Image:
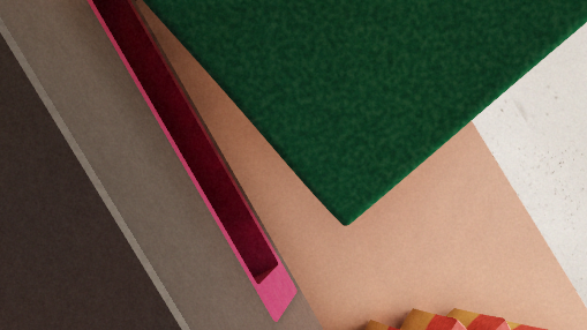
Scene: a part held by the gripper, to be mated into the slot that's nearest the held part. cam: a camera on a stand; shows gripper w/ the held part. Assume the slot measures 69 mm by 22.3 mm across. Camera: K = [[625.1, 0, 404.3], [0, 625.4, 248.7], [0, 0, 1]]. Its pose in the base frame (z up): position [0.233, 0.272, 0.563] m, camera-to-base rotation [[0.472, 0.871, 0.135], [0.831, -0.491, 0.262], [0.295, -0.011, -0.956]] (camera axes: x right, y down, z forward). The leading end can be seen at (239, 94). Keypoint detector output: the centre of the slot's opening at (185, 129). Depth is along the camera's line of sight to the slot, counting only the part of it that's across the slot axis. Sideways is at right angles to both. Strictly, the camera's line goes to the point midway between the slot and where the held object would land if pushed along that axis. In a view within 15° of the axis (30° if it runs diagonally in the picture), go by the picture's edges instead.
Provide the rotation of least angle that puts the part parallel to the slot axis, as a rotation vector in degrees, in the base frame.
[-5, 4, -11]
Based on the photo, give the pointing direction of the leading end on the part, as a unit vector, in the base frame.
[0.21, -0.89, -0.41]
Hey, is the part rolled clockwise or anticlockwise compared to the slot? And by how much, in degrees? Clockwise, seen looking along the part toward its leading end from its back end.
2 degrees anticlockwise
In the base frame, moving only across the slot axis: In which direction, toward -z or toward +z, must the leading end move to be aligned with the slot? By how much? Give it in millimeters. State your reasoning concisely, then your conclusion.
Move toward the bottom of the picture ≈ 0.8 mm, along [0.98, 0.06, -0.18]
Move away from the viewer ≈ -0.3 mm, along [-0.19, 0.32, -0.93]
z: 0.8 × -0.18 + -0.3 × -0.93 = 0.1 mm
Final answer: 0.1 mm +z
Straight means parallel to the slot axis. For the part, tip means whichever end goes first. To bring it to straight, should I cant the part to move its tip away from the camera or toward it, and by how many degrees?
Tip toward the camera, 3°
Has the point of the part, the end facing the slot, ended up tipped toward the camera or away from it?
Away from it
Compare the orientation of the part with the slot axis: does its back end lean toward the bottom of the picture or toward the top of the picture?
up
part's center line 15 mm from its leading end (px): (293, 44)
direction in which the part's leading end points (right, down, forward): [-0.76, 0.62, 0.19]
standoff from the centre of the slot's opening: 13.3 mm
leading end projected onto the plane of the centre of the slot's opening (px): (183, 126)
